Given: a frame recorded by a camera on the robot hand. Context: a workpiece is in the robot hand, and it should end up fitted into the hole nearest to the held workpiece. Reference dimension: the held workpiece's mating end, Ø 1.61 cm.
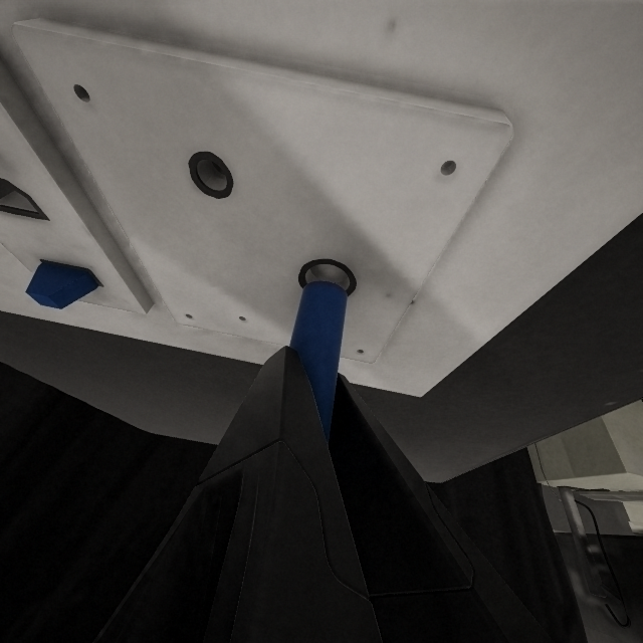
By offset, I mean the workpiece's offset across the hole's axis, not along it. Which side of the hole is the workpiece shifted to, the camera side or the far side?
The camera side, 2.3 mm.
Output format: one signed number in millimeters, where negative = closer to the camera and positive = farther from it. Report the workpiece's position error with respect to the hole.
-2.3
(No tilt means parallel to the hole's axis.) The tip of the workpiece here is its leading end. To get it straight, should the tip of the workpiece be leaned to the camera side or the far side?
Lean it 6° to the far side.
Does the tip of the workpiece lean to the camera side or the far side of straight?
It leans to the camera side, by 6°.
